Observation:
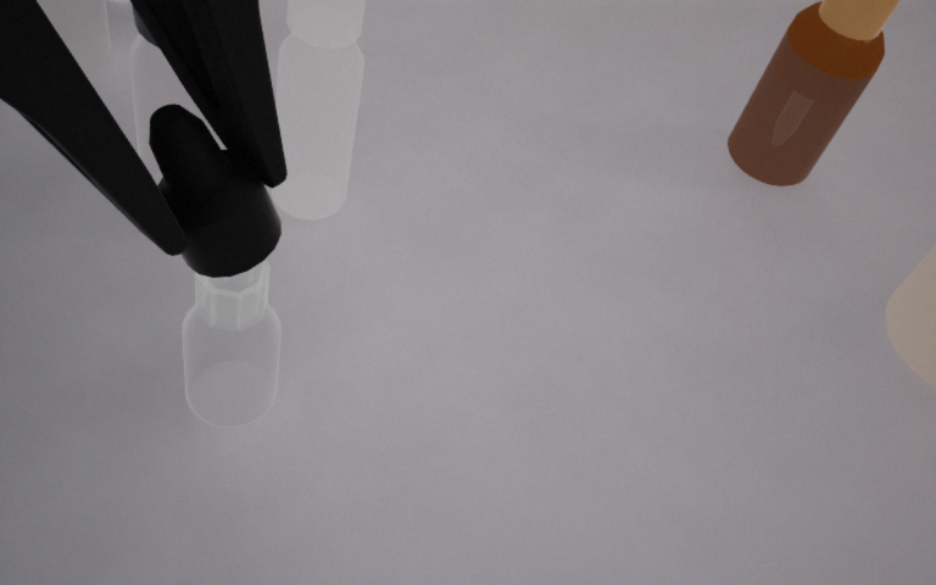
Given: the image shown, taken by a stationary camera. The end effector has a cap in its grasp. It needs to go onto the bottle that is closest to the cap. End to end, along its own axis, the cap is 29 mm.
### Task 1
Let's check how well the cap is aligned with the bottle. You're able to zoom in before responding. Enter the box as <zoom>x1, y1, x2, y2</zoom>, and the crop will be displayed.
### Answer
<zoom>80, 90, 390, 400</zoom>
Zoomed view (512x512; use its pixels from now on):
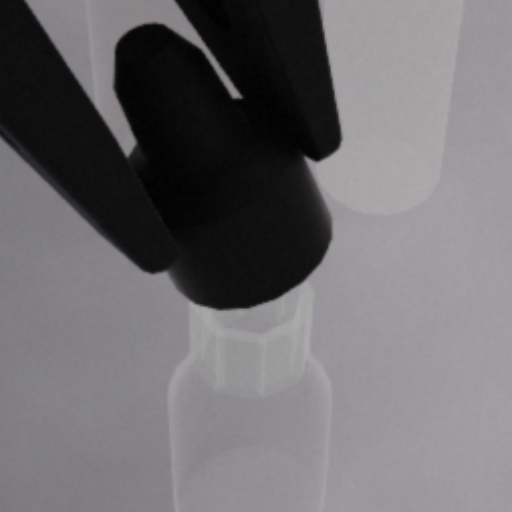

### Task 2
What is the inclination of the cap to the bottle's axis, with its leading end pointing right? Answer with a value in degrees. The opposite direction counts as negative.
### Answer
19

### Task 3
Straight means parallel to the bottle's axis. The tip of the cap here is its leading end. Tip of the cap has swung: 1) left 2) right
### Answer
2

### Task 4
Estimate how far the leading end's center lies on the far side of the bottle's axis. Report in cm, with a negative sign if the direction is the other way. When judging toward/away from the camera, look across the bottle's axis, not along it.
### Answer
-0.23

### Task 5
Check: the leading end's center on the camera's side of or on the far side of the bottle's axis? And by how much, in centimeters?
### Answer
0.23 cm to the camera's side

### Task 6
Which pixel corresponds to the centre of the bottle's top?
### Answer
[252, 295]

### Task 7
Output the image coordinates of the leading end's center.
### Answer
[251, 245]

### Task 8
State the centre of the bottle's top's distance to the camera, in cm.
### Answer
18.6 cm

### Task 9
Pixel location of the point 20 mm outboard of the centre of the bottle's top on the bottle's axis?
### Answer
[253, 174]

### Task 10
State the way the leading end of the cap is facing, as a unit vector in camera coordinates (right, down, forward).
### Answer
[0.15, 0.62, 0.77]

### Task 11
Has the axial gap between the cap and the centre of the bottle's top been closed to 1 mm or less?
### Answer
No

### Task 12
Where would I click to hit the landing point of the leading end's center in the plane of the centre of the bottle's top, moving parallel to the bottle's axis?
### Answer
[251, 311]

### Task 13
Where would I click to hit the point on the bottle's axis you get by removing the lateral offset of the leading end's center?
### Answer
[253, 229]
